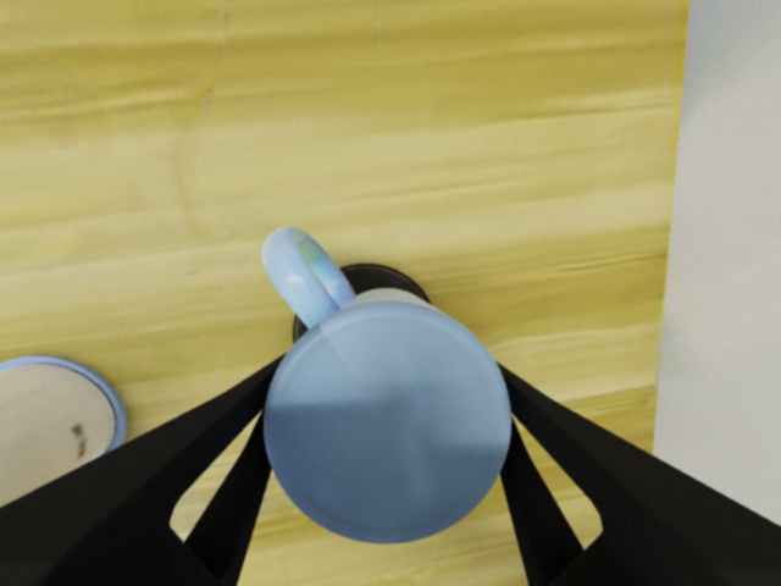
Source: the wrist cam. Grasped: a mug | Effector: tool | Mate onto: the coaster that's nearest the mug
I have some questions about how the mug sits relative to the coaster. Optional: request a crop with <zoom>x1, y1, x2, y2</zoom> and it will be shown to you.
<zoom>200, 226, 560, 586</zoom>
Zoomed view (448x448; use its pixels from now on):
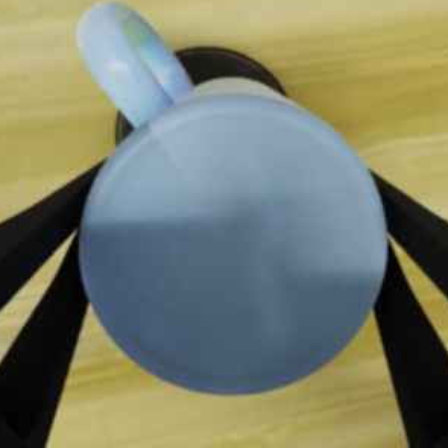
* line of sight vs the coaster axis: 20.0°
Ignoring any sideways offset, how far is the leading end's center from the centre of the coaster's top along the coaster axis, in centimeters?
Hard to tell from this far: roughly 1.00 to 3.10 cm. A closer look would help.
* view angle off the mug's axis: 15.6°
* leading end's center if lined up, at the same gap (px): (207,154)
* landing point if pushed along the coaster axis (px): (228,135)
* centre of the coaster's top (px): (207,137)
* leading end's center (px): (231,152)
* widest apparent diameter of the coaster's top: 182 px
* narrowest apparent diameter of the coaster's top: 171 px
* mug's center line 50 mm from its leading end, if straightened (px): (241,204)
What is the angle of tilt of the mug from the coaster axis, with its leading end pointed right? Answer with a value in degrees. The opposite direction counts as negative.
+3.2
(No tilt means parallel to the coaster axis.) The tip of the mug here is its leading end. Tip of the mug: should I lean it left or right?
Left.
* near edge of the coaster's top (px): (197,46)
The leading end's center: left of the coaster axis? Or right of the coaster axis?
right
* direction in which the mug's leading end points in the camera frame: [-0.03, -0.06, 1.00]
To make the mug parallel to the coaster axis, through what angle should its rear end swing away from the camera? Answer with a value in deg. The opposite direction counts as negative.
+7.5
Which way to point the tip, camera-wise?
Toward the camera.
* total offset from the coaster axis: 1.29 cm
